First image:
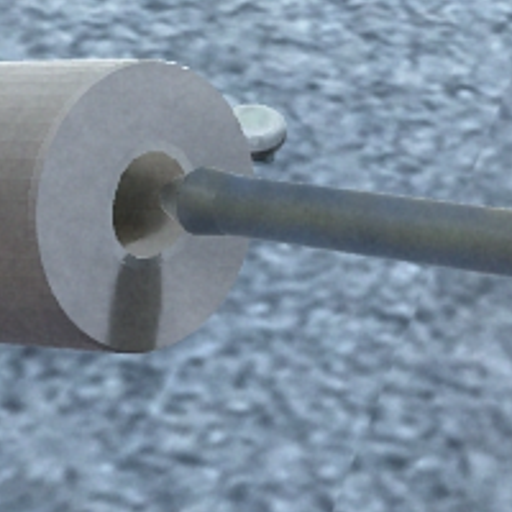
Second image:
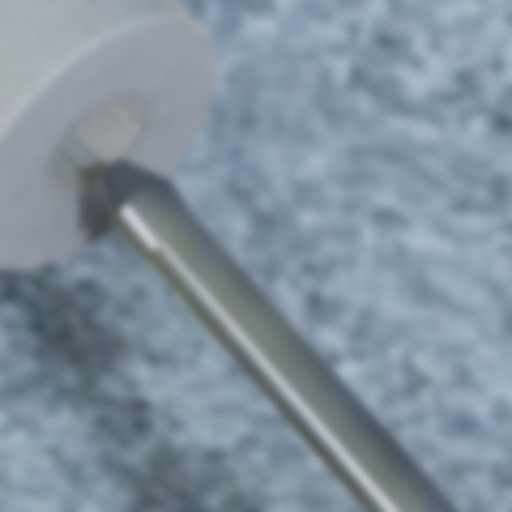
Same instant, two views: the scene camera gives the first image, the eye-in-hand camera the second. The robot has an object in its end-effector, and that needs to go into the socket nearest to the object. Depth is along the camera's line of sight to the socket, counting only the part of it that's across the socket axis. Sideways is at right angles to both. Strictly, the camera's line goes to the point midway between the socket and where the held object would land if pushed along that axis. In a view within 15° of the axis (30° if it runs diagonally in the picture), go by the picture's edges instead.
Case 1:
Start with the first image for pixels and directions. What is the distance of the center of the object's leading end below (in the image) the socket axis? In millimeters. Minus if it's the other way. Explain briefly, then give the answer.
Leading end at [170, 196], socket at [151, 205]
Gap along the axis ≈ 2.1 mm
Pushed straight in, it lands at [147, 196]
Its miss has a component of 8.7 px up in the image
Scale that way ≈ 15.71 px/mm
Offset = 8.7 / 15.71 = 0.6 mm
So: -0.6
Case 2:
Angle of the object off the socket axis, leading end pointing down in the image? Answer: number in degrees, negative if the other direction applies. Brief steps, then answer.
Leading end at [170, 196]
20 mm back along its center line: [401, 223]
If it were straight, that would be at [405, 203]
The difference has a component of 20.4 px down in the image
At about 17.13 px/mm, that's 20.4 / 17.13 = 1.2 mm
Its back end leans asin(1.2 / 20) = 3° that way, so its leading end points up in the image
So: -3
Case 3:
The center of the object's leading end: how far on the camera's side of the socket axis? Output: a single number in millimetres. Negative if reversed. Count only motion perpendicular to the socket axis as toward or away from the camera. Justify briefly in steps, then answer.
The first image: leading end at [170, 196], socket at [151, 205]
The second image: leading end at [111, 171], socket at [96, 147]
Let g be the gap along the axis, d the offset away from the first image's camera, and s the offset downward in the first image
s ≈ -0.6 mm
In the first image it looks 1.1 mm out along the axis: 0.67 g + 0.74 d = 1.1
In the second image it looks -0.3 mm across the axis (right is positive): 0.98 d - 0.18 s = -0.3
Solving: g = 2.1 mm, d = -0.4 mm
So: 0.4
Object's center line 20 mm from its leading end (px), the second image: [339, 421]
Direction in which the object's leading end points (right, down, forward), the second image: [-0.61, -0.57, 0.55]
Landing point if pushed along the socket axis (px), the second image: [89, 147]
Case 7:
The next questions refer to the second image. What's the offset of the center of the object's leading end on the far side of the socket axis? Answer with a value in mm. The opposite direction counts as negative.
-0.6
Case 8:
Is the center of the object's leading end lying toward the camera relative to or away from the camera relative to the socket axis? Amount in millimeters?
Toward, 0.6 mm
